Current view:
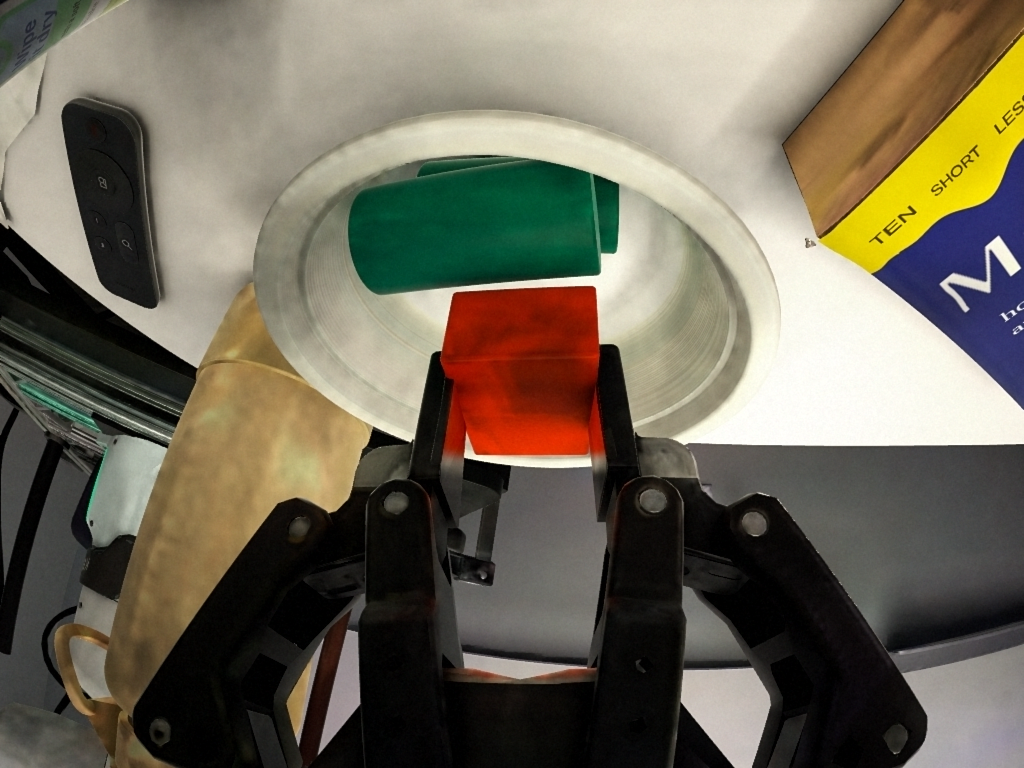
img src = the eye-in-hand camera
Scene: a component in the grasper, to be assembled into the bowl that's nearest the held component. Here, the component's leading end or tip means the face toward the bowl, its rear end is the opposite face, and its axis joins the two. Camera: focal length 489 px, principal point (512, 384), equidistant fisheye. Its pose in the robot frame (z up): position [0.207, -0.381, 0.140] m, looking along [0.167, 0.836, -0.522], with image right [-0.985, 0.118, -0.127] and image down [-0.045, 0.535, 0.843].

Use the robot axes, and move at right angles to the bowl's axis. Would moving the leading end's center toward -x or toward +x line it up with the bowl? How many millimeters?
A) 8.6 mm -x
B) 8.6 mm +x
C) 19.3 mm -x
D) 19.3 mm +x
B

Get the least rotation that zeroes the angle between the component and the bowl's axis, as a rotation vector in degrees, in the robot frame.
[0, 4, 0]

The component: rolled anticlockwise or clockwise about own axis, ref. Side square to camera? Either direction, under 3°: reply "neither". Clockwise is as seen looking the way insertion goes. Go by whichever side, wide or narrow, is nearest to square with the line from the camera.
Anticlockwise

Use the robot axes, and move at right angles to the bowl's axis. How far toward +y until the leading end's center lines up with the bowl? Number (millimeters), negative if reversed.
12.6

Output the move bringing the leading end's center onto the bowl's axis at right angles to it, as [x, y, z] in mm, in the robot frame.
[8.6, 12.6, 0.0]

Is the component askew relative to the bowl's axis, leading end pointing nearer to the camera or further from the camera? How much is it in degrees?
Further, 1°

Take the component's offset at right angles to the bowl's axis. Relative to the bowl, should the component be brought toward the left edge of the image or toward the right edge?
It should be brought toward the left edge.

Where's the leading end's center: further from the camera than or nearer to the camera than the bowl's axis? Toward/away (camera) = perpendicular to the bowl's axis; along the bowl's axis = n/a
Nearer

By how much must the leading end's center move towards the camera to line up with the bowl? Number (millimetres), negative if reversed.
-14.0

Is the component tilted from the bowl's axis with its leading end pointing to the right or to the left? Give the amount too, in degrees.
Left, 4°
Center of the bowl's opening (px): (505, 364)
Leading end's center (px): (529, 349)
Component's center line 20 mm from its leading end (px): (525, 416)
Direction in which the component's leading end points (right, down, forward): [0.06, -0.84, 0.53]
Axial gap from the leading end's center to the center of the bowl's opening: 3.4 mm
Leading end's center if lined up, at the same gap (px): (504, 374)
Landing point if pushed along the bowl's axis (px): (530, 339)
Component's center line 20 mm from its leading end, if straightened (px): (520, 416)
